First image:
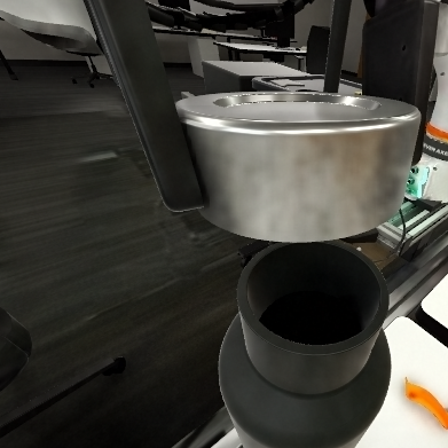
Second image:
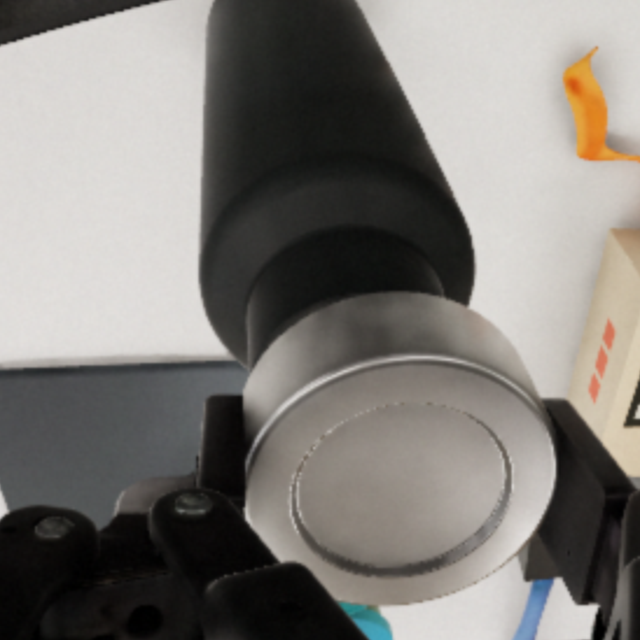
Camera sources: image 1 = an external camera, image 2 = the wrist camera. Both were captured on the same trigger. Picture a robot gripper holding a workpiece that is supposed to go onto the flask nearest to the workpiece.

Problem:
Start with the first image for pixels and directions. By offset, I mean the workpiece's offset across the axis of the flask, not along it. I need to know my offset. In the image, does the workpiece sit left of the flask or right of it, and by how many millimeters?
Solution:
Left of it, 6.0 mm
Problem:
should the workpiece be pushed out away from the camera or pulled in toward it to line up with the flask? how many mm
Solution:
pulled in toward the camera, 11.6 mm
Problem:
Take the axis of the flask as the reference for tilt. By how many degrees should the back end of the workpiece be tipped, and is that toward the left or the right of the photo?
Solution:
4.4°, toward the right.
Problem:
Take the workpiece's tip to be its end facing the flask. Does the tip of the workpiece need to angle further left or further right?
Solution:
Further left
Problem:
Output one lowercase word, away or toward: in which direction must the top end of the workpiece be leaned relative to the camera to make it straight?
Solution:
toward
